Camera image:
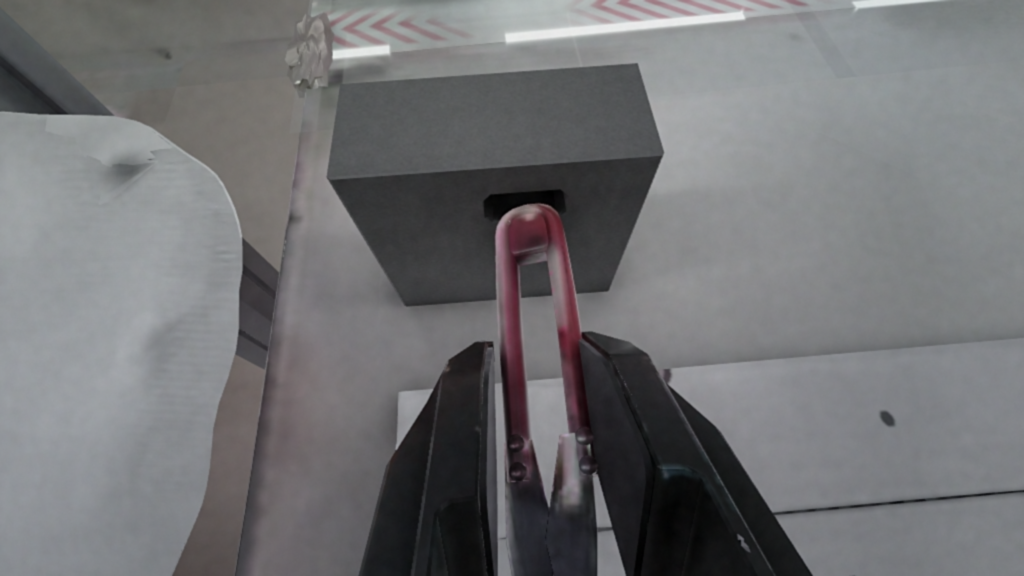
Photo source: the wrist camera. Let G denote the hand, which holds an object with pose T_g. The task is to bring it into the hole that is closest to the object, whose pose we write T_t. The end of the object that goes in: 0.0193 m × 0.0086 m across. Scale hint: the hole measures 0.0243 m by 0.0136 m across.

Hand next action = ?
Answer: Roll the object 13° clockwise, as seen from its back end. Then guide it straight in.
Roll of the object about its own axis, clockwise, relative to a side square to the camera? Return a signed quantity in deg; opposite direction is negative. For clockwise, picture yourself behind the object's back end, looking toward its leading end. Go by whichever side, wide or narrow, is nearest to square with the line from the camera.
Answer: -10
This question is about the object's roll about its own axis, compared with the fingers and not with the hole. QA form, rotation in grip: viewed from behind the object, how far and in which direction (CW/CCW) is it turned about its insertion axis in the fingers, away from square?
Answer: 13° CCW
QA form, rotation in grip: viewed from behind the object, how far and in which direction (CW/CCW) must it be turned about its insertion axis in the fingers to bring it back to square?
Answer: 13° CW
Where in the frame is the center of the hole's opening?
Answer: (525, 206)
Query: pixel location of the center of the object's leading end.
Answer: (528, 209)
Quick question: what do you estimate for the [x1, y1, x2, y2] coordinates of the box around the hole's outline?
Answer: [482, 189, 568, 222]
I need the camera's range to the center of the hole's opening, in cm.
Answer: 12.8 cm
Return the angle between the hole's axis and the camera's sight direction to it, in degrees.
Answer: 53
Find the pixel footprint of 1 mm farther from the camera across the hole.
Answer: 2.1
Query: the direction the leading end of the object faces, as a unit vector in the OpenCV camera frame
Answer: [-0.06, -0.89, 0.46]
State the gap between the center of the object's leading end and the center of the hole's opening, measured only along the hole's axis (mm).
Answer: 1.2
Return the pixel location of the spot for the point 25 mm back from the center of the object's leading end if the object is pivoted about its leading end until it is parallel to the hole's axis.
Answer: (536, 287)
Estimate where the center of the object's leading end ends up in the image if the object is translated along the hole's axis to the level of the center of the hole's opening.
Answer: (527, 206)
